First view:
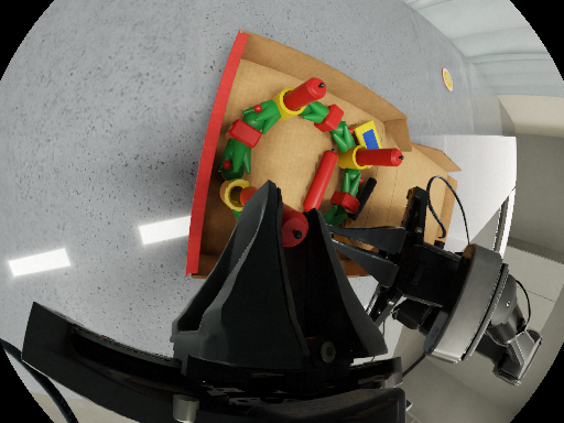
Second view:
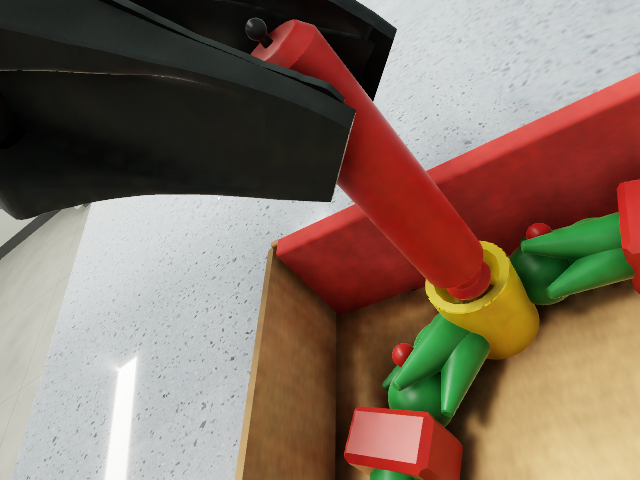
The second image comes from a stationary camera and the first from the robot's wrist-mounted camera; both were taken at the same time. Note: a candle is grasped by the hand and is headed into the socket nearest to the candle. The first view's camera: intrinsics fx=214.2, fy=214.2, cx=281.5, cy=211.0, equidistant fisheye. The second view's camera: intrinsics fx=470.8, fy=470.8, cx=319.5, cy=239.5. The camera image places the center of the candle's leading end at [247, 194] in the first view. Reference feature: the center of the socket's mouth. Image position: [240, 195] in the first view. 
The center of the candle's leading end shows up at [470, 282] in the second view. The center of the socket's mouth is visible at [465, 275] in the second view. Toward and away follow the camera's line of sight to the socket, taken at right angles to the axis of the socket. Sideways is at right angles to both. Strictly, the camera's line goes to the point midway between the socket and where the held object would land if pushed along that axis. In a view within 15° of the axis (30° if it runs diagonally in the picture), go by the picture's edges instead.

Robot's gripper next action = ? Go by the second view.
Tilt the candle's back end 4 degrees to the right, pivoting on its leading end. Shift the candle 5.0 mm further from the camera. Then slide it straight in.
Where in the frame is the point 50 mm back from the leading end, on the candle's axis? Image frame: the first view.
[270, 212]
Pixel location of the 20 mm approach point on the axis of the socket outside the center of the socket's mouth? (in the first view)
[247, 198]
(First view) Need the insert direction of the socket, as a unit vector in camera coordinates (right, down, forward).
[-0.40, -0.19, 0.90]
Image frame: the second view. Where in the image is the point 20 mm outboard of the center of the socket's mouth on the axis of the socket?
[435, 230]
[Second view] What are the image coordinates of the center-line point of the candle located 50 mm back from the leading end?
[363, 156]
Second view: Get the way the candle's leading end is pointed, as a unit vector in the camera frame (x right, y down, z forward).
[0.62, 0.57, 0.55]
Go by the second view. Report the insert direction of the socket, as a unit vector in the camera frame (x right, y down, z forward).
[0.55, 0.60, 0.58]
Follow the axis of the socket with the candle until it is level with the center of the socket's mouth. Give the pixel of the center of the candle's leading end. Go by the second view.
[474, 286]
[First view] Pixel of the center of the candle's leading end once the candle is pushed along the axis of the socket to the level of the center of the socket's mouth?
[246, 194]
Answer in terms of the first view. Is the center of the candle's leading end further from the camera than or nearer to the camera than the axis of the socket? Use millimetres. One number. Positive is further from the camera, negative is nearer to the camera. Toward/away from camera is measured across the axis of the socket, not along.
4.2
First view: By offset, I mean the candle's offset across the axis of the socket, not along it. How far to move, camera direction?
4.2 mm toward the camera.
